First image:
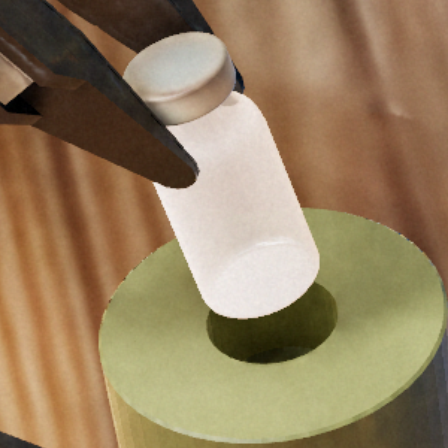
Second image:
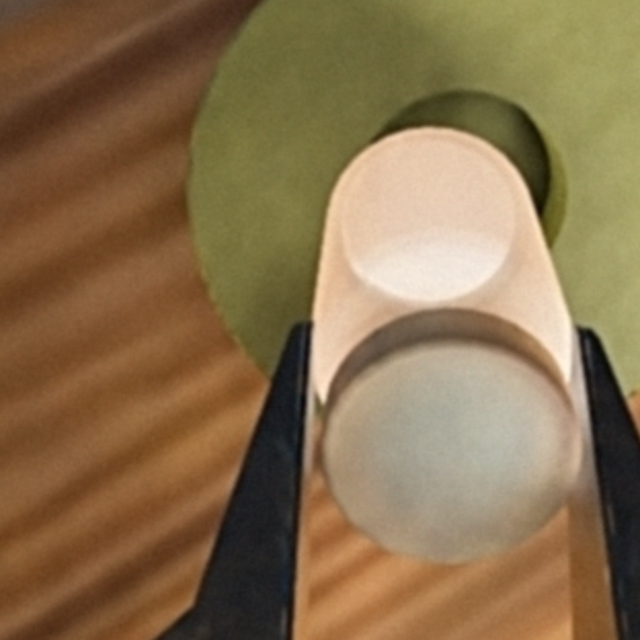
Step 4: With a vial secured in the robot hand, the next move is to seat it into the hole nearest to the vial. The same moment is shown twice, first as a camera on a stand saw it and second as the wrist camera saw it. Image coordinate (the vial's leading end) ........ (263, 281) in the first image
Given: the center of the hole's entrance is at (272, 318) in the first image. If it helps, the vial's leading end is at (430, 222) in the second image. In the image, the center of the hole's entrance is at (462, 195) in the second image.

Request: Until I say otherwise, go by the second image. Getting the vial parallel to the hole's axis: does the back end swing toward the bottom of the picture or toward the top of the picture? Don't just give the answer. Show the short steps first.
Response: Leading end at (430, 222)
50 mm back along its center line: (450, 448)
If it were straight, that would be at (435, 330)
The difference has a component of 122.6 px toward the bottom of the picture
At about 12.92 px/mm, that's 122.6 / 12.92 = 9.5 mm
Its back end leans asin(9.5 / 50) = 11° that way, so its leading end points toward the top of the picture
Answer: up
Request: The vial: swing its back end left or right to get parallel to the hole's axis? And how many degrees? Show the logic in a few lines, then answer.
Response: Leading end at (430, 222)
50 mm back along its center line: (450, 448)
If it were straight, that would be at (435, 330)
The difference has a component of 13.8 px right
At about 13.54 px/mm, that's 13.8 / 13.54 = 1.0 mm
Its back end leans asin(1.0 / 50) = 1° that way, so its leading end points left
Answer: left, 1 degree
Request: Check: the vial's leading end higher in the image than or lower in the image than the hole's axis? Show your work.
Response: Leading end at (430, 222), hole at (462, 195)
Gap along the axis ≈ 5.6 mm
Pushed straight in, it lands at (429, 214)
Its miss has a component of 19.0 px toward the bottom of the picture
Scale that way ≈ 8.43 px/mm
Offset = 19.0 / 8.43 = 2.3 mm
Answer: lower
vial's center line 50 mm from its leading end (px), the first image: (176, 72)
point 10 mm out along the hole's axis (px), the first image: (265, 278)
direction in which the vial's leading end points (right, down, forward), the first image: [0.31, 0.76, 0.57]
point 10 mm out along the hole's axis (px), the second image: (465, 207)
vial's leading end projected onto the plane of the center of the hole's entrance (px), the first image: (266, 303)
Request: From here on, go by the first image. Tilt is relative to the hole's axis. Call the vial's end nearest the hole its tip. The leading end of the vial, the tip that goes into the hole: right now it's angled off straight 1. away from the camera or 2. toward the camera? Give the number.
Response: 2
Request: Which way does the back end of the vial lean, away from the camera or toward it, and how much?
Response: Away from the camera, 3 degrees.
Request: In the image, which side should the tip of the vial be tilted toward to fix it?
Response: Left
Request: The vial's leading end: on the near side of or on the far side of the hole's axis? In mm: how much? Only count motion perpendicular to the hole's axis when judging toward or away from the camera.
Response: far side, 4.5 mm
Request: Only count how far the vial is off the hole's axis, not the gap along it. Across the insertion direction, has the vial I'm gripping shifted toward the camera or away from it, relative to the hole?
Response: It has shifted away from the camera.
